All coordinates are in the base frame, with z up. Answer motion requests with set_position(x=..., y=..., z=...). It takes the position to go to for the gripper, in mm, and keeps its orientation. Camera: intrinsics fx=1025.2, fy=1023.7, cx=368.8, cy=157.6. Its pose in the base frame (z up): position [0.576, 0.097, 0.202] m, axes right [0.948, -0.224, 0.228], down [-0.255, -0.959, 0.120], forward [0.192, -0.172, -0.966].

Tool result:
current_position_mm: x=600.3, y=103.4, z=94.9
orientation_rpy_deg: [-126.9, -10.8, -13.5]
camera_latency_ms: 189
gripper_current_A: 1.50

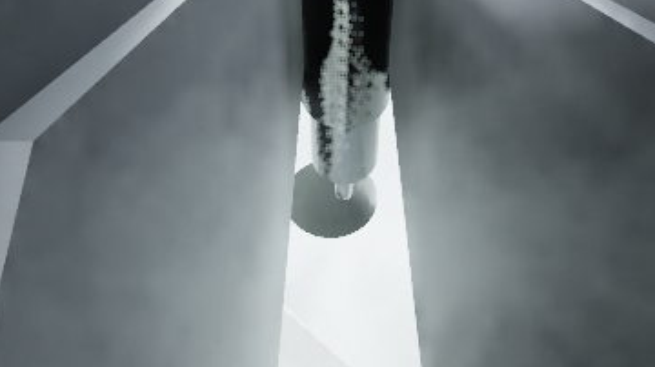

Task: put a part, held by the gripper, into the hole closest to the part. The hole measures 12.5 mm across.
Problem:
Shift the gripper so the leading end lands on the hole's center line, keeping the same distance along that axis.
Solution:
set_position(x=599.7, y=106.1, z=92.4)
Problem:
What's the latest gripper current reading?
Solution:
1.50 A
